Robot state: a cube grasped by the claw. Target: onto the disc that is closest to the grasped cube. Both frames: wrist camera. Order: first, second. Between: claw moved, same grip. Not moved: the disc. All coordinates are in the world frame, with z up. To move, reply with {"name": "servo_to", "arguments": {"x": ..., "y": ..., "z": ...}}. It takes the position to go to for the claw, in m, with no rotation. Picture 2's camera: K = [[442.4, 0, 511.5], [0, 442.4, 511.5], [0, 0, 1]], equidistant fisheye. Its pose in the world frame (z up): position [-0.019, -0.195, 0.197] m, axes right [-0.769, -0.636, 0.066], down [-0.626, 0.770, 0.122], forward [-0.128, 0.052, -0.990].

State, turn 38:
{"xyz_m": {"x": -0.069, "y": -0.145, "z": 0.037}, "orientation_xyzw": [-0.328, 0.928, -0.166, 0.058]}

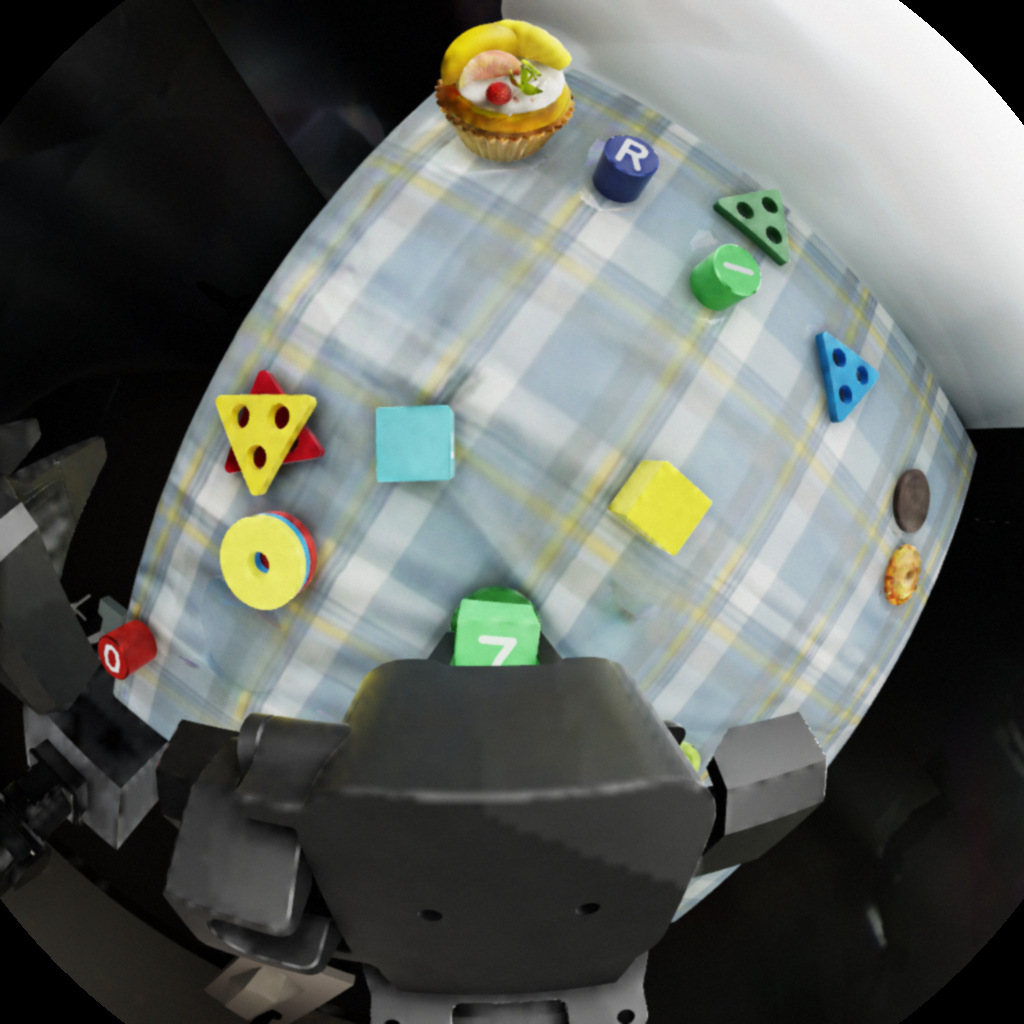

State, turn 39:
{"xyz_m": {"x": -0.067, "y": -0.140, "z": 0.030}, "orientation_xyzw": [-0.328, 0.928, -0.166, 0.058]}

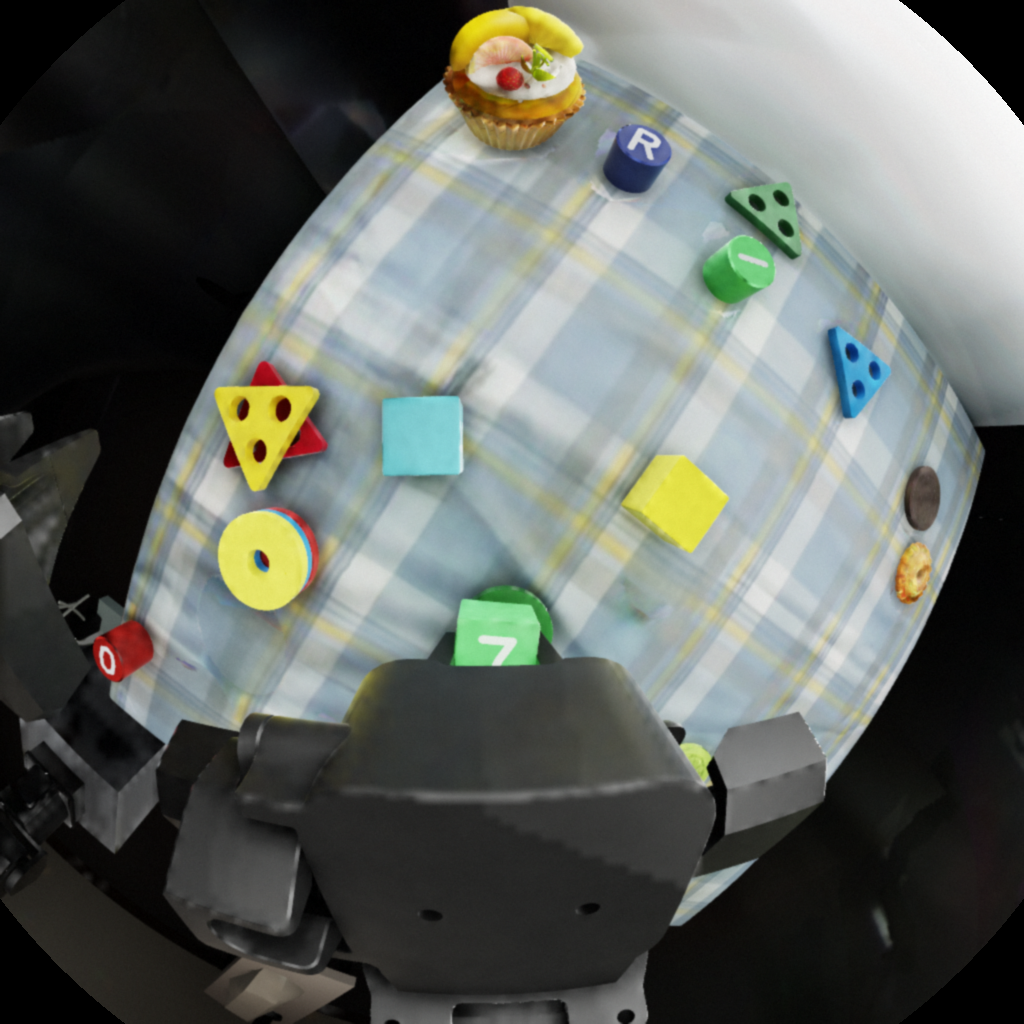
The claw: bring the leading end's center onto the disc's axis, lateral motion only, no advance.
{"name": "servo_to", "arguments": {"x": -0.075, "y": -0.140, "z": 0.030}}
